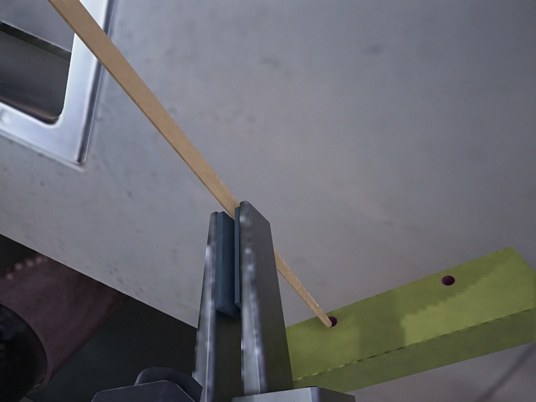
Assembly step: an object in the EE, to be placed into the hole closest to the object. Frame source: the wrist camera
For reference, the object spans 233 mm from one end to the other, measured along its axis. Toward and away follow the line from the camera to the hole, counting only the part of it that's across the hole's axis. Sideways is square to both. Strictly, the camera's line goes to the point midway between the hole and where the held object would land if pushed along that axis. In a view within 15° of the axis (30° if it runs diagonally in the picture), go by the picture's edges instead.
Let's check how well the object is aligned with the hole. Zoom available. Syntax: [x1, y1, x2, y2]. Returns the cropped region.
[270, 260, 370, 360]
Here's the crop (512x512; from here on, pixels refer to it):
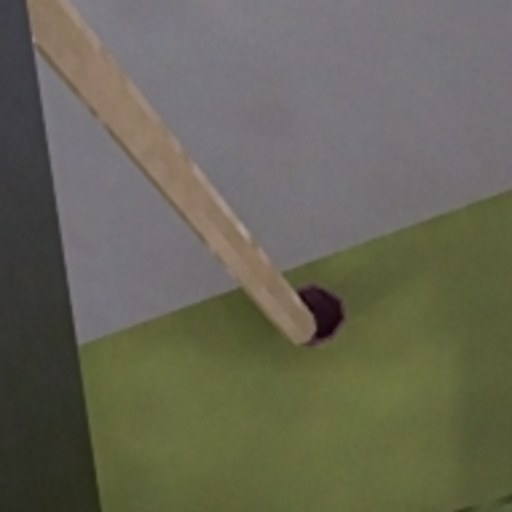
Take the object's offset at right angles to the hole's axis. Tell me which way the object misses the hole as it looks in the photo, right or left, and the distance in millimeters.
Left, 2.6 millimeters
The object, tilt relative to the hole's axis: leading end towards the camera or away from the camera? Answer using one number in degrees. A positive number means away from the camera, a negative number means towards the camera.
9
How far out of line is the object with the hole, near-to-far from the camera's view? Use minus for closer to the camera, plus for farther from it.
-0.8 mm
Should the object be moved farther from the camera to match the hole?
Yes
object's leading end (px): [299, 324]
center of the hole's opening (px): [316, 312]
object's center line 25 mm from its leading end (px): [223, 231]
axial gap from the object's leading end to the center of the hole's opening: 1.4 mm
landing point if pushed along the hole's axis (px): [304, 329]
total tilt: 9 degrees
